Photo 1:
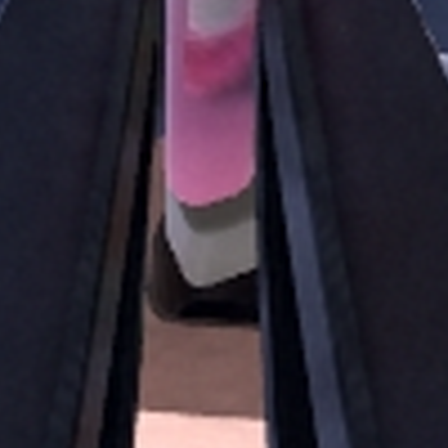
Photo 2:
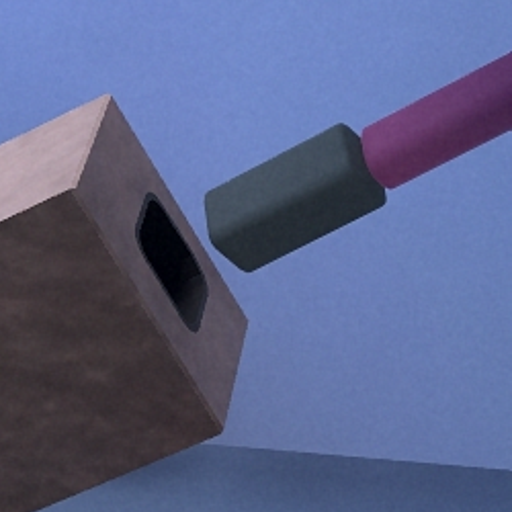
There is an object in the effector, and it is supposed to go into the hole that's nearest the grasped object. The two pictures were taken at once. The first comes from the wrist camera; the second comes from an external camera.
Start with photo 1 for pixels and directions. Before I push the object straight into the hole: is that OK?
No. Tilt the object's tail end 3° left and 5° away from the camera, pivoting on its leading end. Roll it 27° clockwise, as seen from its tail end. Then slide it straight in.
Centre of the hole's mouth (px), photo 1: [221, 266]
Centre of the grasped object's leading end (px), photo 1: [215, 244]
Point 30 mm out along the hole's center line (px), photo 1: [215, 171]
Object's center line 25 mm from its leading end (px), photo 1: [221, 177]
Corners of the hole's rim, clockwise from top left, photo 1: [164, 209], [290, 217], [282, 323], [150, 314]
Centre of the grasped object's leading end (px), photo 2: [224, 234]
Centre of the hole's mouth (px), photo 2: [172, 260]
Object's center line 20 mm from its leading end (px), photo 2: [348, 169]
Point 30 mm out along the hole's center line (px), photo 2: [368, 172]
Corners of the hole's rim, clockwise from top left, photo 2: [152, 190], [207, 280], [193, 332], [136, 240]
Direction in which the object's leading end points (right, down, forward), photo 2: [-0.76, 0.44, 0.47]
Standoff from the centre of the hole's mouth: 8 mm
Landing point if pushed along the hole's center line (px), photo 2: [172, 257]
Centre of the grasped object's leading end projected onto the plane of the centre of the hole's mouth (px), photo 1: [217, 267]

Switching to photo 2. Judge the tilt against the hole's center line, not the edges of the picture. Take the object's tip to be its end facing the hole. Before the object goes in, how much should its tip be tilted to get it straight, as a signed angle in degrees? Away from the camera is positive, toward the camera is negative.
-5°

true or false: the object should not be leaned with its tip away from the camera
true
